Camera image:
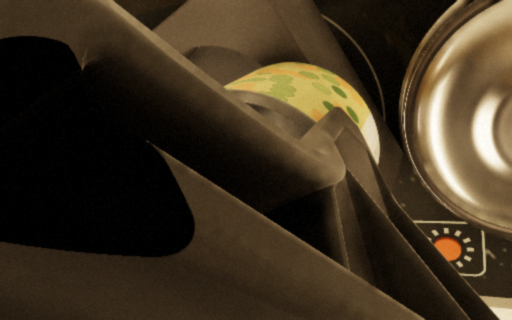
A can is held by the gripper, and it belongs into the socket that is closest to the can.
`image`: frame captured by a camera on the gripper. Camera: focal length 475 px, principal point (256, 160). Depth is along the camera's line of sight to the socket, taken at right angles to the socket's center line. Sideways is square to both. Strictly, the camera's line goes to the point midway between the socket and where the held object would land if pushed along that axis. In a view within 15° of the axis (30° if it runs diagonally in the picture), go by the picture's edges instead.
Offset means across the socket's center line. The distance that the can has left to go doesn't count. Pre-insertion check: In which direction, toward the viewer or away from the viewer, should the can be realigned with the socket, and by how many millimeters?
Away from the viewer, 21 mm

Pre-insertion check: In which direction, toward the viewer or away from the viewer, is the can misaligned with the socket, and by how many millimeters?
Toward the viewer, 21 mm

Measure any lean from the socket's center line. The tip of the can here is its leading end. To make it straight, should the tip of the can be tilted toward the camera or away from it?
The tip should be tilted 5° toward the camera.

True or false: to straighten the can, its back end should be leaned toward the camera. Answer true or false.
false

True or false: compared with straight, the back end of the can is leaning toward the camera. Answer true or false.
true

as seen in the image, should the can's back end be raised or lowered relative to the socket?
it should be lowered.

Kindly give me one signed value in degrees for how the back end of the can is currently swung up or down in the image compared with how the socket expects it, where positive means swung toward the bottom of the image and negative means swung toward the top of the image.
-2°

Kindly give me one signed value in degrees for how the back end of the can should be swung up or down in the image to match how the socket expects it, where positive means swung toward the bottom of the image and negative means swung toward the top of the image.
+2°

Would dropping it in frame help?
No

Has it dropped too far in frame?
Yes
